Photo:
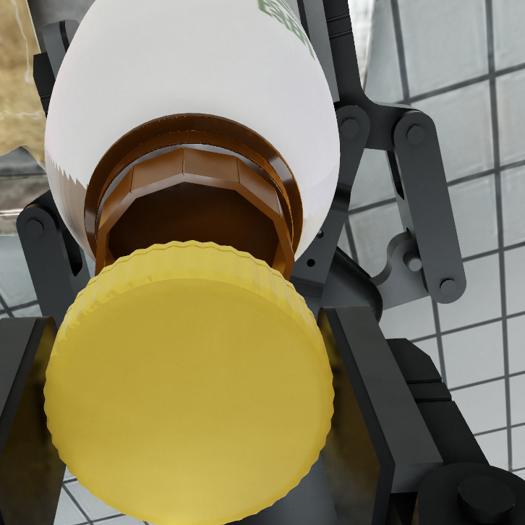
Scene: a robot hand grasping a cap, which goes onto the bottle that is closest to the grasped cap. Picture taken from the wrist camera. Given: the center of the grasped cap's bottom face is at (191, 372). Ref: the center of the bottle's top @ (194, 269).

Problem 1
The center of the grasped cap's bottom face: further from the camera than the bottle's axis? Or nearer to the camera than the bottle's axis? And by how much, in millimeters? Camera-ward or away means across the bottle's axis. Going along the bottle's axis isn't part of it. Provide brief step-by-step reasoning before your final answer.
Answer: Leading end at (191, 372), bottle at (194, 269)
Gap along the axis ≈ 23.4 mm
Pushed straight on, it lands at (191, 285)
Its miss has a component of 16.2 px further from the camera
Scale that way ≈ 4.98 px/mm
Offset = 16.2 / 4.98 = 3.3 mm
So: 3.3 mm further

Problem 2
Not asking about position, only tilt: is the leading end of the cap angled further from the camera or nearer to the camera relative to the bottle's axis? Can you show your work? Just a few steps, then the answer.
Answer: Leading end at (191, 372)
10 mm back along its center line: (190, 402)
If it were straight, that would be at (191, 419)
The difference has a component of 14.3 px nearer to the camera
At about 5.29 px/mm, that's 14.3 / 5.29 = 2.7 mm
Its back end leans asin(2.7 / 10) = 16° that way, so its leading end points further from the camera
So: Further

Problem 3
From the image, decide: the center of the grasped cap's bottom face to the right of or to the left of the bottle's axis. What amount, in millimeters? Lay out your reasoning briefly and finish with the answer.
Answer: Leading end at (191, 372), bottle at (194, 269)
Gap along the axis ≈ 23.4 mm
Pushed straight on, it lands at (191, 285)
Its miss has a component of 3.2 px to the left
Scale that way ≈ 5.83 px/mm
Offset = 3.2 / 5.83 = 0.5 mm
So: 0.5 mm left

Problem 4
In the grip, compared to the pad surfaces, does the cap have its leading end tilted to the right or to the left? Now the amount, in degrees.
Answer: 0°

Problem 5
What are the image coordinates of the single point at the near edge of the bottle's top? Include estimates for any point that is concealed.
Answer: (194, 173)

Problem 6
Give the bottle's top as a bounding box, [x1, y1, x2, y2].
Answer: [95, 174, 294, 346]

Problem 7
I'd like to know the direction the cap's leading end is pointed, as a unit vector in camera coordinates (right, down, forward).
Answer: [-0.06, -0.45, 0.89]

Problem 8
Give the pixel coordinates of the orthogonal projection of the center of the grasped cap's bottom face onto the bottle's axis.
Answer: (195, 355)
